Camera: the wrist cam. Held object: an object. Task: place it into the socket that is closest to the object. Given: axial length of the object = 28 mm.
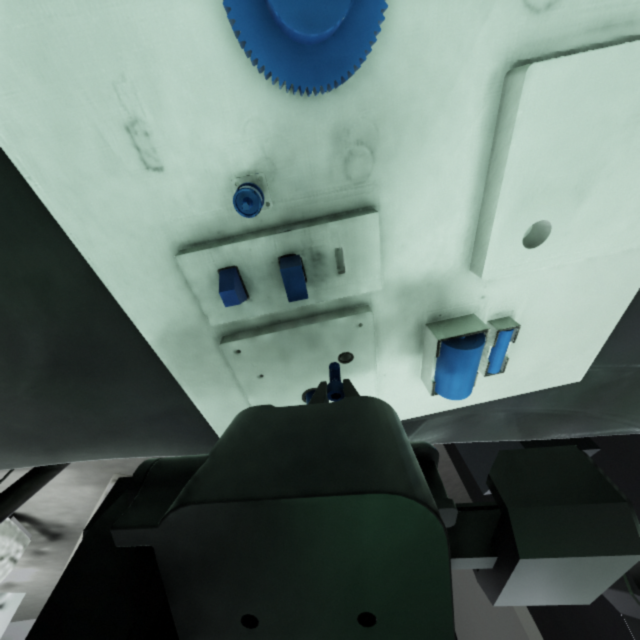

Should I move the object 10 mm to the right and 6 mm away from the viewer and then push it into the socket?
Not yet. Swing the object's back end 7 deg to the right, pivoting on its leading end. Then make that move, and guide it straight in.
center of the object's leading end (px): (334, 365)
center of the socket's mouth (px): (345, 357)
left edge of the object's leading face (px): (329, 366)
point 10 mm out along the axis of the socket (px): (348, 366)
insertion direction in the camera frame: [-0.13, -0.57, 0.81]
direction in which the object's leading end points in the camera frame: [0.00, -0.58, 0.81]
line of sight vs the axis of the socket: 45 deg
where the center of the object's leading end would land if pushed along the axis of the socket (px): (332, 355)
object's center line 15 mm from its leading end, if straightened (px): (338, 380)
